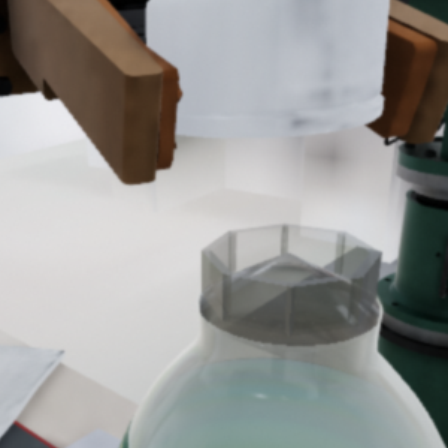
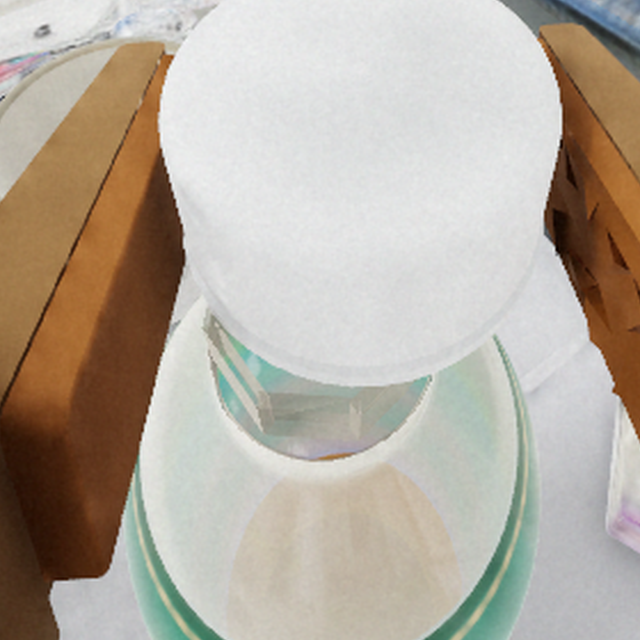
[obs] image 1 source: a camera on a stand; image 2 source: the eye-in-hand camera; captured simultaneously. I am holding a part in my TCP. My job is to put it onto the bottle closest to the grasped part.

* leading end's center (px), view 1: [257, 117]
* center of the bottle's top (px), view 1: [288, 251]
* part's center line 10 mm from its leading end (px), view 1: [260, 37]
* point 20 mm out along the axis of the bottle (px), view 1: [295, 111]
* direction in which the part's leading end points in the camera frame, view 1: [0.07, 0.92, 0.39]
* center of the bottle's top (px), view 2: [319, 287]
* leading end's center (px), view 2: [361, 196]
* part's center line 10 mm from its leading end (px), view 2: [360, 123]
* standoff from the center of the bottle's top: 19.6 mm
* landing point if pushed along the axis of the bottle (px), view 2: [361, 302]
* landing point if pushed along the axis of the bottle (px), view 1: [254, 252]
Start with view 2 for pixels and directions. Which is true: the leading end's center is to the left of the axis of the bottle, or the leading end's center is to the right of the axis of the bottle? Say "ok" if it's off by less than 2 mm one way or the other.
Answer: right
